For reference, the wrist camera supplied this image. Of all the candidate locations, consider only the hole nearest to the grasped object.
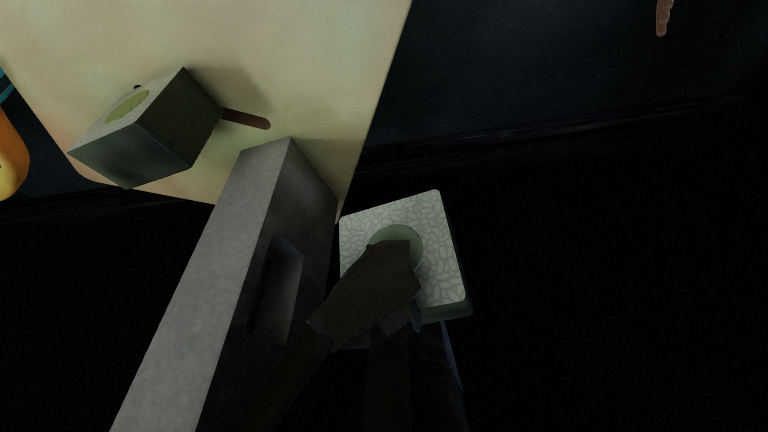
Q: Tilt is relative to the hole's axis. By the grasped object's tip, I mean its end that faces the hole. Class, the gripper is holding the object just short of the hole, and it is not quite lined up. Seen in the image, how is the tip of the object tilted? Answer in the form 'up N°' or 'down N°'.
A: down 5°

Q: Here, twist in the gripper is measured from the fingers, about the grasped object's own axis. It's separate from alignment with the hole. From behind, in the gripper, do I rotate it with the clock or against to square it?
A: with

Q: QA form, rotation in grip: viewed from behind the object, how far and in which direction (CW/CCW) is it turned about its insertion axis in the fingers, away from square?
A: 2° CCW

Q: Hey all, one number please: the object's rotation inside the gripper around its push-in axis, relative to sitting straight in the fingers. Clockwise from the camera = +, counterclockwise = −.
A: -2°

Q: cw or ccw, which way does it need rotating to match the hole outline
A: cw

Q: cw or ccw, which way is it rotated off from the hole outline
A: ccw
